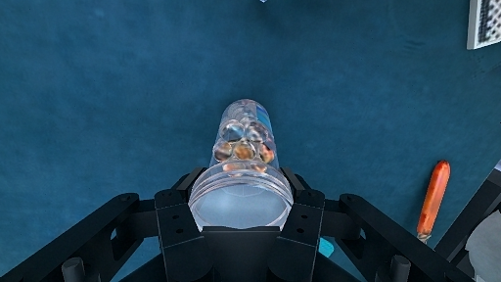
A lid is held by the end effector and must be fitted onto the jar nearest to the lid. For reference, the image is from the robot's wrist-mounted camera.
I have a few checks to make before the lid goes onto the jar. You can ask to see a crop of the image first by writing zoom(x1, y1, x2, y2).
zoom(140, 80, 340, 280)
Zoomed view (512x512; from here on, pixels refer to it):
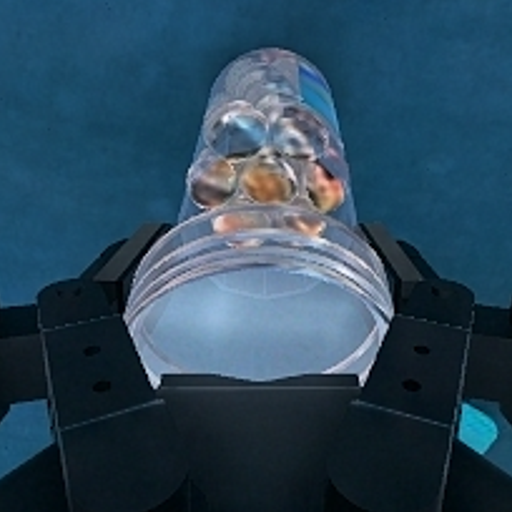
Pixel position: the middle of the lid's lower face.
(261, 305)
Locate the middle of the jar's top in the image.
(268, 225)
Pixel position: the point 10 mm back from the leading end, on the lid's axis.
(261, 342)
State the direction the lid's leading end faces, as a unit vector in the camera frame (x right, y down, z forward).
[-0.04, -0.51, 0.86]
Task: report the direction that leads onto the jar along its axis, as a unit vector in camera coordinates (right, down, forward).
[-0.04, -0.37, 0.93]
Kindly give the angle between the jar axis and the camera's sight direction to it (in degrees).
29
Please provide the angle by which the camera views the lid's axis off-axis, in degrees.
45
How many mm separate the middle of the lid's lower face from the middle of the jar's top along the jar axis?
34 mm
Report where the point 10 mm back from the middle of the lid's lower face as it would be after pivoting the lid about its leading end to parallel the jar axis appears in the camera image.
(261, 336)
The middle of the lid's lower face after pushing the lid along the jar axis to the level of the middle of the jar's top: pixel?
(260, 227)
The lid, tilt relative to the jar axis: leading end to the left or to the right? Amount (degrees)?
0°
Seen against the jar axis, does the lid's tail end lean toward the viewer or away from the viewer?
Away
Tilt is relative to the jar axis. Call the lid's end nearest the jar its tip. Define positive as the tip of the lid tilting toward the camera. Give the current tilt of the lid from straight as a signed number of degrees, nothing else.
9
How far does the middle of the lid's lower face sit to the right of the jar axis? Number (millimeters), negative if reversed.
-2
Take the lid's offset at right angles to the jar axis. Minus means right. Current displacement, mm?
2 mm
